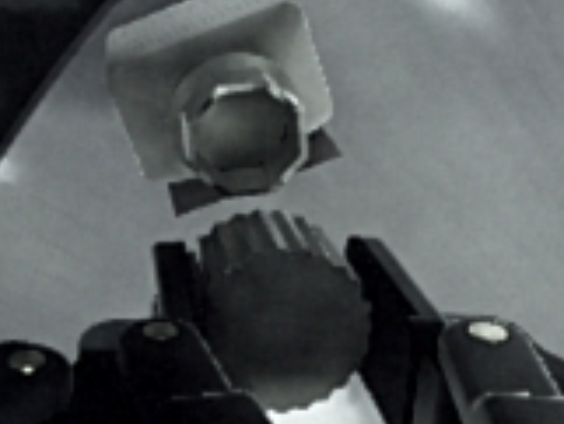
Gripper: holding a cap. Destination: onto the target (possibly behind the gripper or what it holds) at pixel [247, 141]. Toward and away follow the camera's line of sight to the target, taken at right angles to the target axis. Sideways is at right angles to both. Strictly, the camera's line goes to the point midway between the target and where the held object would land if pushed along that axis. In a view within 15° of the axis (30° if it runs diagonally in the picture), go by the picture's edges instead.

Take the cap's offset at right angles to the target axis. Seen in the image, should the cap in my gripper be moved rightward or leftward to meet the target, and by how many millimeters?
Rightward, 10.4 mm
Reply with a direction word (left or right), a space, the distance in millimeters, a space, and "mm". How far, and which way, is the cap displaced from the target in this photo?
left 10.4 mm
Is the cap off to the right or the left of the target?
It's off to the left.
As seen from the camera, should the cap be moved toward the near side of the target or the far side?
near
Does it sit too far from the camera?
Yes.
